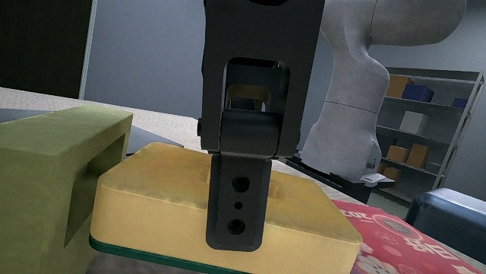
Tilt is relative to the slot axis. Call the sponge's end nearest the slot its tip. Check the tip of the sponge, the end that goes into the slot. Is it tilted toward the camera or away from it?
Away from it
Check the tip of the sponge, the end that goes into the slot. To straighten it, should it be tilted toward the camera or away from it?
Toward the camera
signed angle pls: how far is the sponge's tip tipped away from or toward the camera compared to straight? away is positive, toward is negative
+10°
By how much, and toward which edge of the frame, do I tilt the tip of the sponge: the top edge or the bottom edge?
5° toward the bottom edge
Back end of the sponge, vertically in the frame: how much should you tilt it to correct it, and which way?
5°, up
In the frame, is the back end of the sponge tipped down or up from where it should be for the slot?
down
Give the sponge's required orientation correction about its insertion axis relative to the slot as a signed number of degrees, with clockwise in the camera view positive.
2°
